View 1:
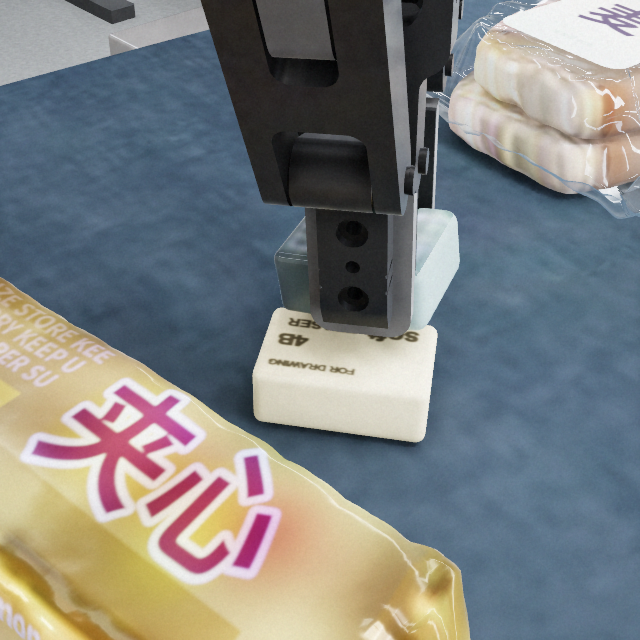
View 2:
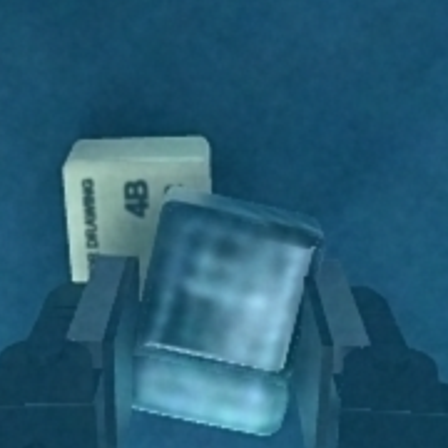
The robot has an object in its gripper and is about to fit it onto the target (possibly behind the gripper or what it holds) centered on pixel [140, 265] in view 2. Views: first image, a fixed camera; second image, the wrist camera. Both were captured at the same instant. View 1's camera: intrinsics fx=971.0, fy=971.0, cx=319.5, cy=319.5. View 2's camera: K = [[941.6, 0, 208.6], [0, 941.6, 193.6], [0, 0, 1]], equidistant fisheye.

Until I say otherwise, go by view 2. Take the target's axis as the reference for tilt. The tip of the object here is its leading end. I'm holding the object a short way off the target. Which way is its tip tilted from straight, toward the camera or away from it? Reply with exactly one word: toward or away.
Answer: away

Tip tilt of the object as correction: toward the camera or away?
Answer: As correction, the tip should be tilted 9° toward the camera.

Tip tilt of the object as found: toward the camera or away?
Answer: As found, the tip is tilted 9° away from the camera.

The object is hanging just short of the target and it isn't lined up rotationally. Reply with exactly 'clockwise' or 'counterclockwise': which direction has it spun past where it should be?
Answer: clockwise

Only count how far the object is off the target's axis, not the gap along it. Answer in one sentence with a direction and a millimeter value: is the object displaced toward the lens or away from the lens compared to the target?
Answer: It is displaced 1.9 mm away from the lens.

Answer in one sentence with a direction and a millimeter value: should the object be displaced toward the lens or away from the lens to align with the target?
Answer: It should be displaced 1.9 mm toward the lens.

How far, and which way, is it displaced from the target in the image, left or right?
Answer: 14.8 mm right
